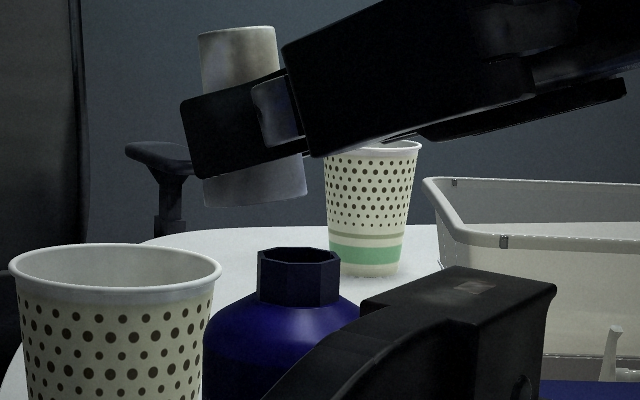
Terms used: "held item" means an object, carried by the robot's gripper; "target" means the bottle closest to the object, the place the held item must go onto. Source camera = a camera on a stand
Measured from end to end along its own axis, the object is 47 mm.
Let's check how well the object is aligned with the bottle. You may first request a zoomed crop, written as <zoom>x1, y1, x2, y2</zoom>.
<zoom>150, 0, 540, 390</zoom>
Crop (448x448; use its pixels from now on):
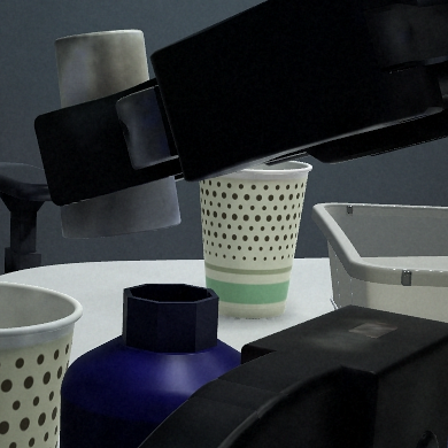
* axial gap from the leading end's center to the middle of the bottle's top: 13 mm
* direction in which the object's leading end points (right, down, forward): [0.12, 0.99, 0.10]
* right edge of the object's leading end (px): (181, 223)
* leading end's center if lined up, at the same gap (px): (172, 237)
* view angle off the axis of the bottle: 78°
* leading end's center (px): (122, 230)
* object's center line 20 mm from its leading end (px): (112, 148)
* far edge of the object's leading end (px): (124, 224)
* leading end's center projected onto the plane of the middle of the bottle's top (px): (120, 284)
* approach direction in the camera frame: [-0.04, 0.99, 0.16]
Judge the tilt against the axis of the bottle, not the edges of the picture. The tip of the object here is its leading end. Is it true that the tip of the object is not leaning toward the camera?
No
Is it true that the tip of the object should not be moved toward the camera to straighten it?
Yes
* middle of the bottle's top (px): (170, 292)
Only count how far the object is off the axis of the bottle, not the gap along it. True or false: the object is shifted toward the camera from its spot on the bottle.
False
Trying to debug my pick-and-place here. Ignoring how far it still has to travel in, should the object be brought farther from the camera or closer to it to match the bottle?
Closer
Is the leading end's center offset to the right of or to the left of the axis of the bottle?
left
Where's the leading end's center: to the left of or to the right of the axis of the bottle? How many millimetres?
12 mm left
